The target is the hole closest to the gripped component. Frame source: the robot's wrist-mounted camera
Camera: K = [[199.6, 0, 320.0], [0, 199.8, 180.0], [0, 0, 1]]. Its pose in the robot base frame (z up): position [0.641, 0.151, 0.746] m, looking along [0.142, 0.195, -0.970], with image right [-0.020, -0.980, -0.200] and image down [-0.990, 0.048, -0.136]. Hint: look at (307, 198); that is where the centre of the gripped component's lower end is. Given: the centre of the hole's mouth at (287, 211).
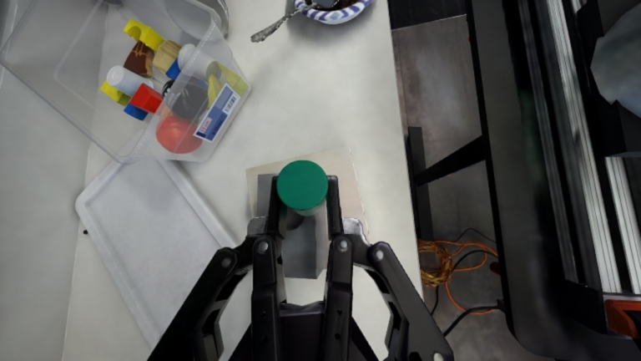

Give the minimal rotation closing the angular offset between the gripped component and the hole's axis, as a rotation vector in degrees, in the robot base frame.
[-13, -5, 0]

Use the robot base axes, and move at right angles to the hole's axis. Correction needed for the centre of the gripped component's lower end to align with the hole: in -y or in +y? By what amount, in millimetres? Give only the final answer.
+y, 19.8 mm

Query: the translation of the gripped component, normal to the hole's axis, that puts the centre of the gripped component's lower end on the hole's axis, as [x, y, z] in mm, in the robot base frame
[-10.7, 19.8, 0.0]
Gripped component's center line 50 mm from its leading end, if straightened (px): (285, 195)

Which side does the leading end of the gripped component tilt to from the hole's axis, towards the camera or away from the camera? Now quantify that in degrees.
Away, 12.5°

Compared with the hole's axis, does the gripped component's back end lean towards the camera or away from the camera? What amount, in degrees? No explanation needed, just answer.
Towards, 12.5°
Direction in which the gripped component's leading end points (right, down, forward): [-0.02, 0.23, 0.97]

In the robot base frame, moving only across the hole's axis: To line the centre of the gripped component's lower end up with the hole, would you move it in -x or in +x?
-x
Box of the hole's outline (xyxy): [270, 193, 305, 230]
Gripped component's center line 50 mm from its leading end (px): (303, 187)

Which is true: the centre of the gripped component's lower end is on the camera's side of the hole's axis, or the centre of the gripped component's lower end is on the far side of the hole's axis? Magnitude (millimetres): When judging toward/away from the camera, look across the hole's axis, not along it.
Camera's side, 19.0 mm

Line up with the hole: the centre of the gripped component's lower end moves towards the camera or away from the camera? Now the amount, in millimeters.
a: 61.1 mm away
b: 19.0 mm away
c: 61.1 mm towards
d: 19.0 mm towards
b

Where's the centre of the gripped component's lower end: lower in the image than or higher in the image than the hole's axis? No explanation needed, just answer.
Higher

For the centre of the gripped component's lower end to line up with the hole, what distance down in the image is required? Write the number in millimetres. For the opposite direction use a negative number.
12.0
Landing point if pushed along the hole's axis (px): (308, 199)

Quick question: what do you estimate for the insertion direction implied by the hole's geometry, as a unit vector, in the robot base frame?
[0.00, 0.00, -1.00]

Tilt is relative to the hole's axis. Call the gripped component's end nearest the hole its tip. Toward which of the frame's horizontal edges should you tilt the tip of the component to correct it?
Toward the top edge

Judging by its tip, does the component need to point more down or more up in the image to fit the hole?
up
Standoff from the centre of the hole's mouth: 5.4 mm
